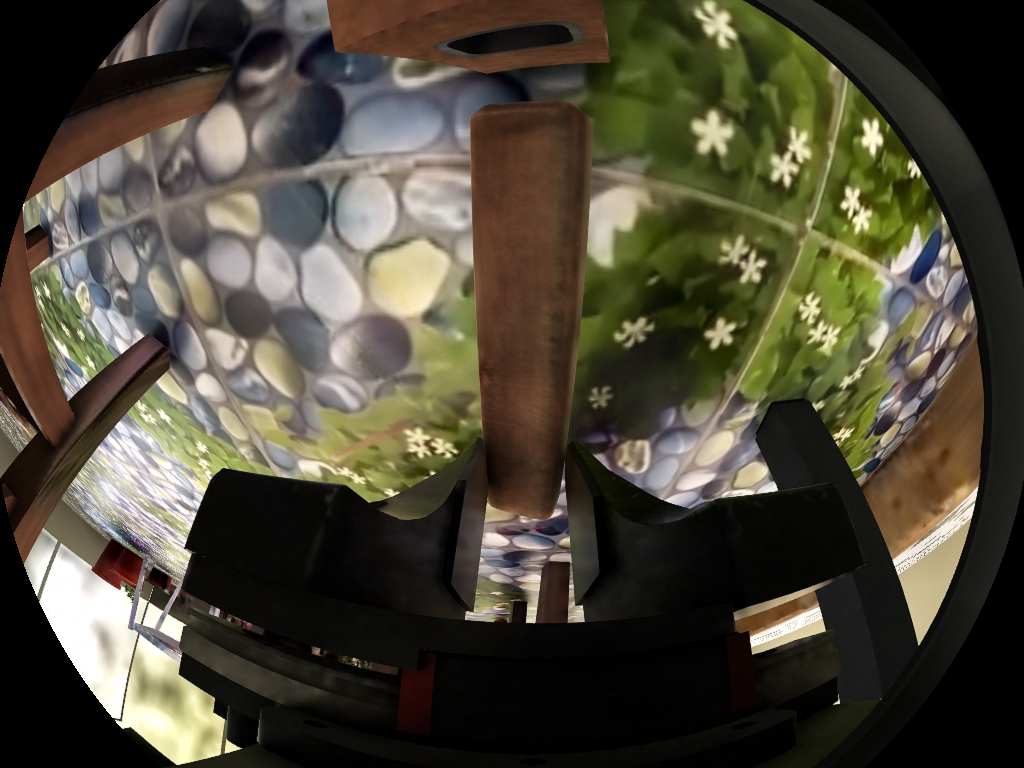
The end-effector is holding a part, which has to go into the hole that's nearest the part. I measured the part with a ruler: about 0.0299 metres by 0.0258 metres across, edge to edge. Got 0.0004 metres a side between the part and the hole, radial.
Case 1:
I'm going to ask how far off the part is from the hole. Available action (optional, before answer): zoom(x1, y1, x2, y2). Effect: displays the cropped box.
zoom(190, 0, 810, 620)
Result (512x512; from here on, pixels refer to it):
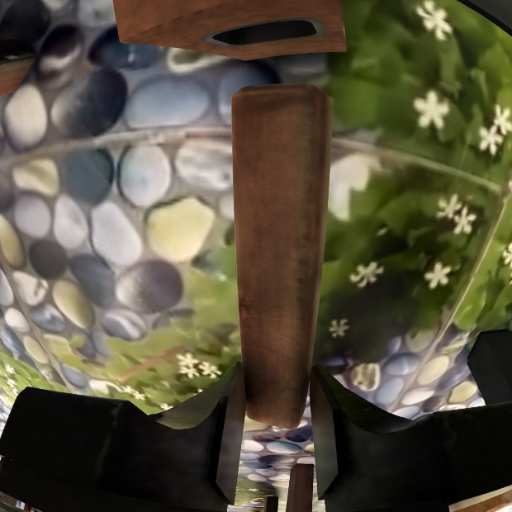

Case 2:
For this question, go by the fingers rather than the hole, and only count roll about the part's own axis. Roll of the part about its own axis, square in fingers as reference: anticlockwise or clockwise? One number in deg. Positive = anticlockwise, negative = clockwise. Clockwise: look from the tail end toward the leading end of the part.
+17

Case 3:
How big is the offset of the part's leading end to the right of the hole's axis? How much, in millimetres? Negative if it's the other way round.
+3.2

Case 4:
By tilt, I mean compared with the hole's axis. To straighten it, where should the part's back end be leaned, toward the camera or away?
It should be leaned away from the camera.

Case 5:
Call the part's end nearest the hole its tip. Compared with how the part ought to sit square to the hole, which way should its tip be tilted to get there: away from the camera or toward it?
Toward it

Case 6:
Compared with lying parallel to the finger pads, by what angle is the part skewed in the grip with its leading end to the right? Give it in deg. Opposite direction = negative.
0

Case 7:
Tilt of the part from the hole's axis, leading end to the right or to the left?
right

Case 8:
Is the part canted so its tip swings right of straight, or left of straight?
Right

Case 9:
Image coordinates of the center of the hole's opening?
(266, 33)

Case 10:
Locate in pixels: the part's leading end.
(284, 90)

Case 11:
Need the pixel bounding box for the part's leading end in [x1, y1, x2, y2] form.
[230, 82, 330, 97]

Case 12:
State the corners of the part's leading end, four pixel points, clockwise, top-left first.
(230, 86), (320, 82), (330, 96), (257, 97)

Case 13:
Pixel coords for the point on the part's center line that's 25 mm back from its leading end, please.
(283, 161)

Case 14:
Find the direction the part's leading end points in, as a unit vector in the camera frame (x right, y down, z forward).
[0.01, -0.84, -0.54]

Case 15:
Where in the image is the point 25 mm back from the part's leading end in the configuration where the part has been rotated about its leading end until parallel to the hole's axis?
(291, 159)

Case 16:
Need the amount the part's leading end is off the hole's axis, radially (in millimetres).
3.6 mm

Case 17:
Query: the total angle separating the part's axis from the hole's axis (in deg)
12 degrees
